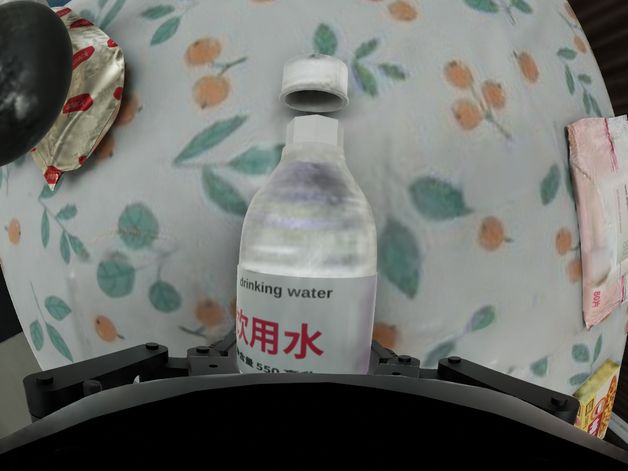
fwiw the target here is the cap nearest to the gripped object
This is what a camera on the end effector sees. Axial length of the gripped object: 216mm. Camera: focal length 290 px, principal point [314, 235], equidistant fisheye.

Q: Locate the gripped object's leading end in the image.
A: [315, 125]

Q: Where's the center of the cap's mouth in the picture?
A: [313, 101]

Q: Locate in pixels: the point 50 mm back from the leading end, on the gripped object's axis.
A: [309, 236]

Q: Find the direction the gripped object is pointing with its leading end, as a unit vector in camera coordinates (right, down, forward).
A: [0.05, -1.00, 0.01]

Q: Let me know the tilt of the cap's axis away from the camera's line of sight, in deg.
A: 69°

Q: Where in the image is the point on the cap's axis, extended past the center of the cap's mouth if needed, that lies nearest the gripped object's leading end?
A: [312, 125]

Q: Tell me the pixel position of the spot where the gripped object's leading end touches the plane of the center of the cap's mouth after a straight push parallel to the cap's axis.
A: [317, 102]

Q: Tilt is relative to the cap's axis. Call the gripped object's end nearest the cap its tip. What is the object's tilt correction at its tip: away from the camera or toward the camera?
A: The tip needs 6° toward the camera.

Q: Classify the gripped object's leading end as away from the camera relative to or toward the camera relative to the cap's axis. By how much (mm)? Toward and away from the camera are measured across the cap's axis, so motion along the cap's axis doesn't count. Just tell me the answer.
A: Away, 1 mm

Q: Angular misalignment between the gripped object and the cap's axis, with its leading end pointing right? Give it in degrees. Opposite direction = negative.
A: 0

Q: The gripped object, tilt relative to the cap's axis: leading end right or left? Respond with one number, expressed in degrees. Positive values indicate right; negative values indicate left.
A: 0
